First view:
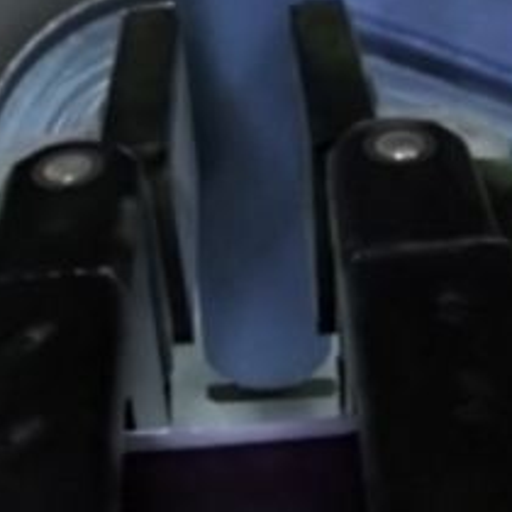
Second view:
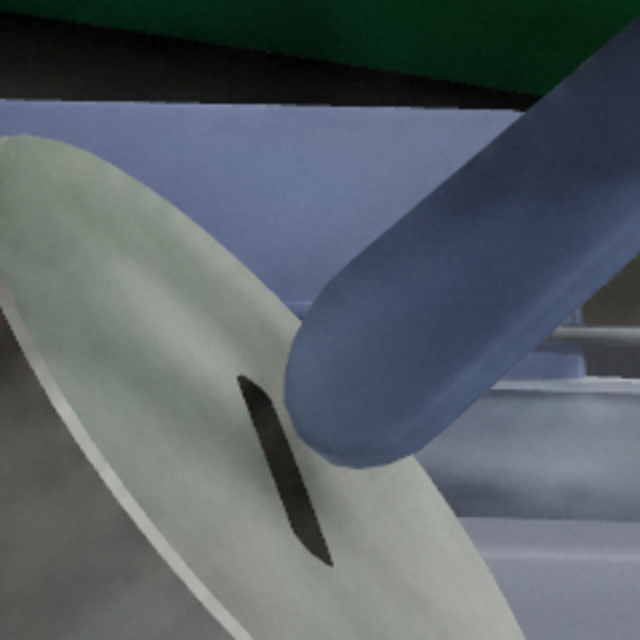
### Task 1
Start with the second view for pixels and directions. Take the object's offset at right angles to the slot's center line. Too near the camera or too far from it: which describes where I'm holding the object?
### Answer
Too near the camera.
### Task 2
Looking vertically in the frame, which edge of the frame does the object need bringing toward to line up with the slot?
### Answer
The bottom edge
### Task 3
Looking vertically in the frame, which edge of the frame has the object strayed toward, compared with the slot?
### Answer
The top edge
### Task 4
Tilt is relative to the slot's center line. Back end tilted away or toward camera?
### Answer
away
